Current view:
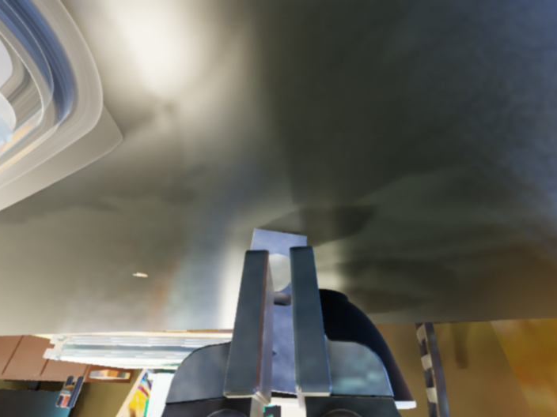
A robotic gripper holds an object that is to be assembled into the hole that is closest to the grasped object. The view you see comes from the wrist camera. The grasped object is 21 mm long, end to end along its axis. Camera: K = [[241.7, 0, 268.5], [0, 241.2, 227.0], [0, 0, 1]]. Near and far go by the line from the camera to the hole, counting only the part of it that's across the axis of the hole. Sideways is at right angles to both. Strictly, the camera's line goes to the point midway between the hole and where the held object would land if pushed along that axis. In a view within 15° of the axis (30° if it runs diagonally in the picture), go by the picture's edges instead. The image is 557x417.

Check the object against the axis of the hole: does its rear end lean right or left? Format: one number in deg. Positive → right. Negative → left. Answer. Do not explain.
-7
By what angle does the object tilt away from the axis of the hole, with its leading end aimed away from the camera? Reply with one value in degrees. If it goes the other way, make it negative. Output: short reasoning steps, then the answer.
If it were straight, the object would be seen about 20° from end-on
It's seen about 30° from end-on
Its rear end leans 30 - 20 = 10° farther from the camera, so its leading end points closer to the camera
=> -10
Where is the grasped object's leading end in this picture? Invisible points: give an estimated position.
(273, 290)
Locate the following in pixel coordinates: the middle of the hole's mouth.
(275, 298)
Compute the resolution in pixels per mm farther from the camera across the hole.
2.6
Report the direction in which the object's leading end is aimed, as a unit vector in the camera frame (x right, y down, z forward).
[-0.04, 0.70, 0.72]
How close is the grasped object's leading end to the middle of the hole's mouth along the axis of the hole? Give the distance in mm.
7.7 mm
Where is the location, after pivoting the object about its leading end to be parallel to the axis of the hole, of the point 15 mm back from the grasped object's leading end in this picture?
(279, 274)
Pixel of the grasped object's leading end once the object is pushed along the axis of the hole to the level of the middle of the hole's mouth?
(271, 297)
